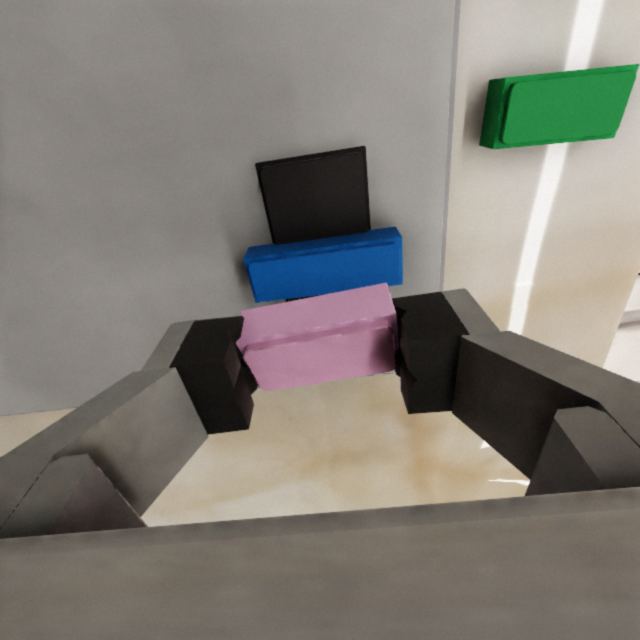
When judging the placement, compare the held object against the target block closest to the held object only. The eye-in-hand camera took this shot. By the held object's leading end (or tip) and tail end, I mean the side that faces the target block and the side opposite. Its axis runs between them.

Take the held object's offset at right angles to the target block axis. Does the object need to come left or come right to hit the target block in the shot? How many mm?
Right, 1.7 mm
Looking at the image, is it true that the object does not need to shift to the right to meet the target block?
No
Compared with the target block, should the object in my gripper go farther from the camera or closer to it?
It should go farther from the camera.
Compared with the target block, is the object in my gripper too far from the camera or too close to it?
It's too close to the camera.
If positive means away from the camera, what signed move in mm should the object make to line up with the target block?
+1.9 mm
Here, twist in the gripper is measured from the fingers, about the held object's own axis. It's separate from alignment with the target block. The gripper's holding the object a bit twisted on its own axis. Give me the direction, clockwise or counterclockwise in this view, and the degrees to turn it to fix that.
Clockwise, 5°
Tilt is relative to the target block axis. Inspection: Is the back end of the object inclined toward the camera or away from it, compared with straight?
The back end is inclined 10° away from the camera.
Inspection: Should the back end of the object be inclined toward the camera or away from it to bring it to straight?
The back end should be inclined 10° toward the camera.
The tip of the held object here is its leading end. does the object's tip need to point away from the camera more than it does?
yes
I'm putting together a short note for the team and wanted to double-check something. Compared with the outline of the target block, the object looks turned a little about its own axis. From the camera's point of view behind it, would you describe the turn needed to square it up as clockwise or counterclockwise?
Clockwise
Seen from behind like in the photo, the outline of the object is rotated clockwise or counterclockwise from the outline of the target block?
counterclockwise
